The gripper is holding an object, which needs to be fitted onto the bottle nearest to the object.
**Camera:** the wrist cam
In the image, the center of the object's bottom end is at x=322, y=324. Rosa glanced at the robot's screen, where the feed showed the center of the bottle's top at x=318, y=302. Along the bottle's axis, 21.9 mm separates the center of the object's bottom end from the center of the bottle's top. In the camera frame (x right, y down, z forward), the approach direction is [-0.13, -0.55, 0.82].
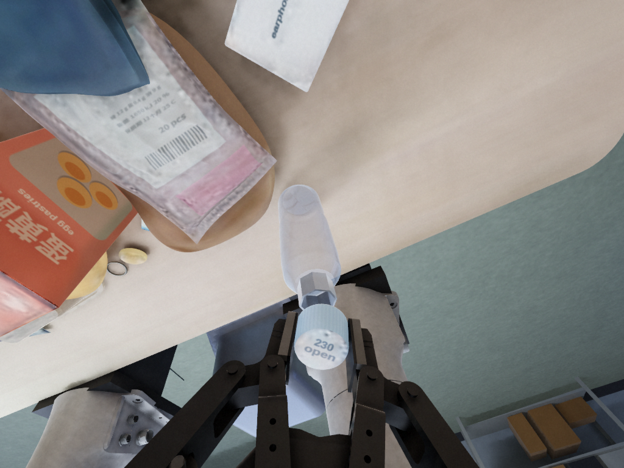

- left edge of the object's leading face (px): x=297, y=326
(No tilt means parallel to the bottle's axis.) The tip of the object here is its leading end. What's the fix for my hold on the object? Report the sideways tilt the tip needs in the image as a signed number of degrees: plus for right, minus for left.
-9.1°
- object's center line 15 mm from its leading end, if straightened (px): x=326, y=344
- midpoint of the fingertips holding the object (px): x=321, y=332
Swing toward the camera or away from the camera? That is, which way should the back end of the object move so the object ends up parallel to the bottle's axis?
away
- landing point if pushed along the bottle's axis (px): x=317, y=299
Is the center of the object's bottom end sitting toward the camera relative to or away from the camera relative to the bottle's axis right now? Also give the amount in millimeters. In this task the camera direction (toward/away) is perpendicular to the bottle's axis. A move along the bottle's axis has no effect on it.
3.4 mm toward
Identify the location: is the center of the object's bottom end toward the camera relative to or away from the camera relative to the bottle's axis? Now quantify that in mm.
3.4 mm toward
